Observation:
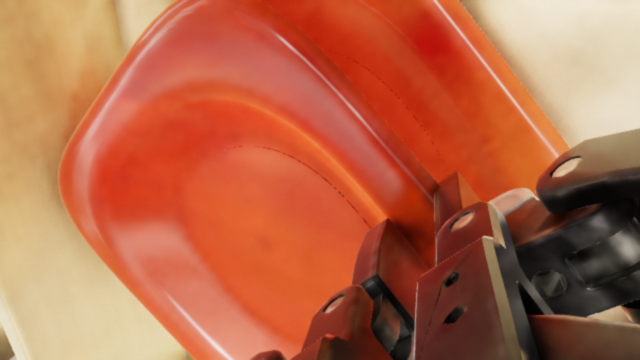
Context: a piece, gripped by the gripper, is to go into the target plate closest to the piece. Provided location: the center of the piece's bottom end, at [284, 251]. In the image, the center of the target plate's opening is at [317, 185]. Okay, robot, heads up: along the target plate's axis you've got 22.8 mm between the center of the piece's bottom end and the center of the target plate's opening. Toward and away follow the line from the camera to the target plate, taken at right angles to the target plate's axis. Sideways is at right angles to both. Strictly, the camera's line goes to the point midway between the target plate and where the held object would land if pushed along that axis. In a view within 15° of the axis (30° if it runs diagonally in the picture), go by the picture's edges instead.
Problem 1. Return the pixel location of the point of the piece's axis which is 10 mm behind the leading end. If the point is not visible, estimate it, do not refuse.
[268, 270]
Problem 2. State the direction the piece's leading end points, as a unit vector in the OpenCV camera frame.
[0.49, -0.54, 0.69]
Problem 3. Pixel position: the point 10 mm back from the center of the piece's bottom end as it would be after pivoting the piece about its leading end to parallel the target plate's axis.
[266, 269]
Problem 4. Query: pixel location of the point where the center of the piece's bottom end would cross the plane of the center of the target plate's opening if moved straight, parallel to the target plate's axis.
[321, 215]
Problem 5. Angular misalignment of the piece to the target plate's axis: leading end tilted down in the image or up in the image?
up
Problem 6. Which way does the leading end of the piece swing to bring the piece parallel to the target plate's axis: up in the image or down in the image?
down
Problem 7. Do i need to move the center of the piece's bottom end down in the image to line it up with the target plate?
no
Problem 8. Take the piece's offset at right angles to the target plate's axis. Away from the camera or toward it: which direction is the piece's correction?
Toward the camera.
